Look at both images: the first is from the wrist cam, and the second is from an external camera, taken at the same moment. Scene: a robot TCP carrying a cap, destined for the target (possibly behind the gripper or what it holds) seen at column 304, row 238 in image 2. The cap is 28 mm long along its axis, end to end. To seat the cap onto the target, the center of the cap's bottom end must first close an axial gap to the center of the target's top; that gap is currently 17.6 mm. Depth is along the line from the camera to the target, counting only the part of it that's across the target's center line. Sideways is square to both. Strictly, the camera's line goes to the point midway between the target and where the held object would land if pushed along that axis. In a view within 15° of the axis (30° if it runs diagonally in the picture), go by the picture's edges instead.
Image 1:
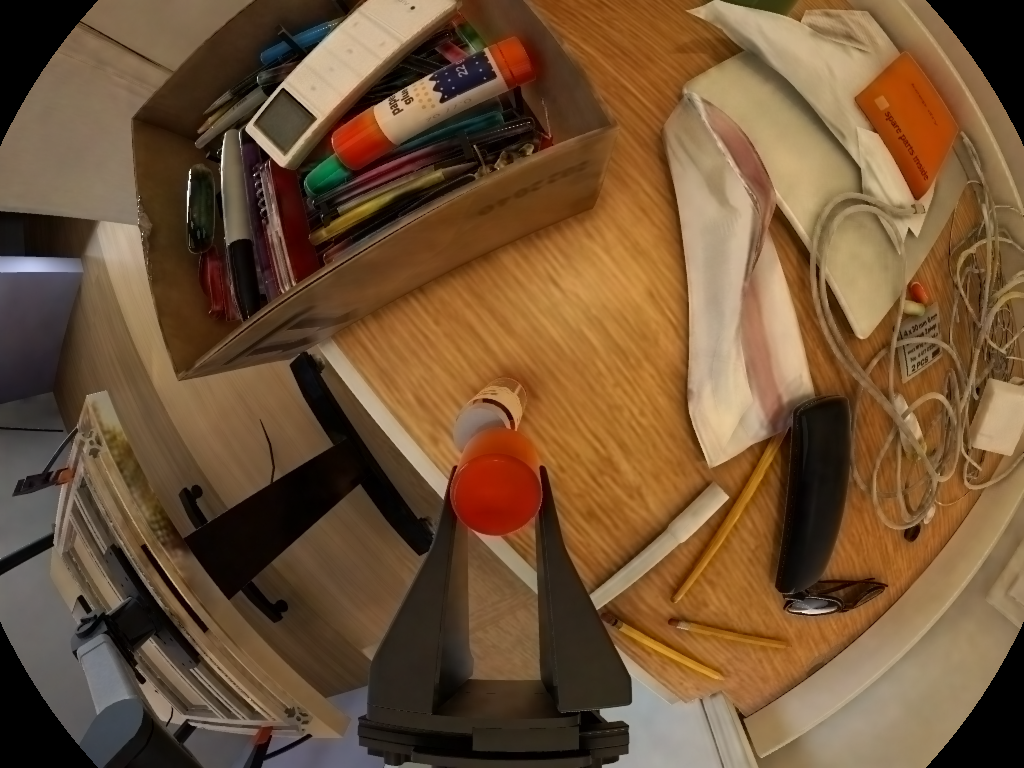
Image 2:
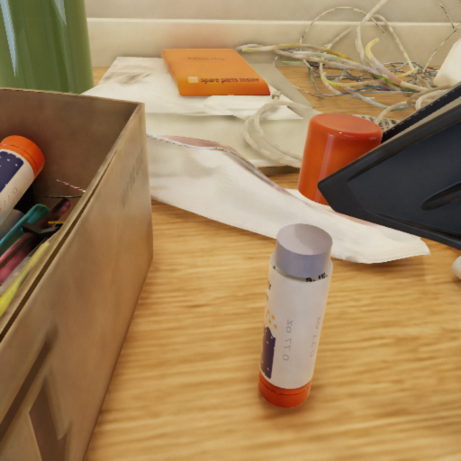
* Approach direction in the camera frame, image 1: [0.09, -0.16, 0.98]
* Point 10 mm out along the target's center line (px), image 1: (475, 443)
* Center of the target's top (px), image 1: (480, 435)
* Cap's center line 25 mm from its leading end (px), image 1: (497, 495)
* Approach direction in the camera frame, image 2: [-0.05, 0.83, 0.55]

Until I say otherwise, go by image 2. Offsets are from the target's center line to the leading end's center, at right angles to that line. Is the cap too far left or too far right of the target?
right

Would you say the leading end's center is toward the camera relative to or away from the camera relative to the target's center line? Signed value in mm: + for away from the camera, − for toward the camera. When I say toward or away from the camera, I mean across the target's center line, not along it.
8

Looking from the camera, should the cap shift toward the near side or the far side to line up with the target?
Near side
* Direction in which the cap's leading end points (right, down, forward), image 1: [-0.01, -0.17, 0.99]
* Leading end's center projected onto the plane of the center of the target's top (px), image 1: (505, 448)
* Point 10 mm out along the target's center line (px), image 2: (308, 216)
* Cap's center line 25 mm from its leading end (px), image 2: (345, 129)
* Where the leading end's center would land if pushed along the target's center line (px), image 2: (325, 230)

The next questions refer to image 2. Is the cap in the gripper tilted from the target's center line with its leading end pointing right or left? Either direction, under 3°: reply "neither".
neither

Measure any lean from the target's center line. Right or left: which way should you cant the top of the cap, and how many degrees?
Left, 2 degrees
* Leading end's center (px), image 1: (499, 464)
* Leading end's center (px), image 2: (331, 192)

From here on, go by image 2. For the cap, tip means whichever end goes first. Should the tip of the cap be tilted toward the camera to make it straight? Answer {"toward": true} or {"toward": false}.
{"toward": false}

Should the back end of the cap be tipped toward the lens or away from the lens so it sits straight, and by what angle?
Toward the lens, 5°

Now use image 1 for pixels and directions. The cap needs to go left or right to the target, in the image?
Left
